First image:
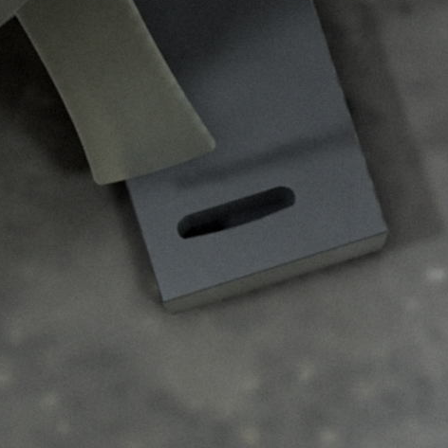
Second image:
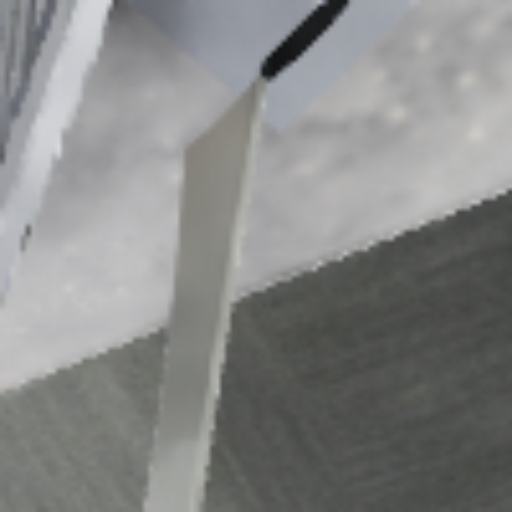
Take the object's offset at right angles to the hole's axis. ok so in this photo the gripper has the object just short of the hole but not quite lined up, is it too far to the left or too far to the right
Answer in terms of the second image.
too far to the left

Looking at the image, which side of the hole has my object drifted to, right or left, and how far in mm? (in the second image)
Left, 9.4 mm

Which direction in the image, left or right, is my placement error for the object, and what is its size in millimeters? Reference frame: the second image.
Left, 9.4 mm

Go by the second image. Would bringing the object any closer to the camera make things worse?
No

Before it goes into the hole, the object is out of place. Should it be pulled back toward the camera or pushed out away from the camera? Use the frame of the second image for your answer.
Pulled back
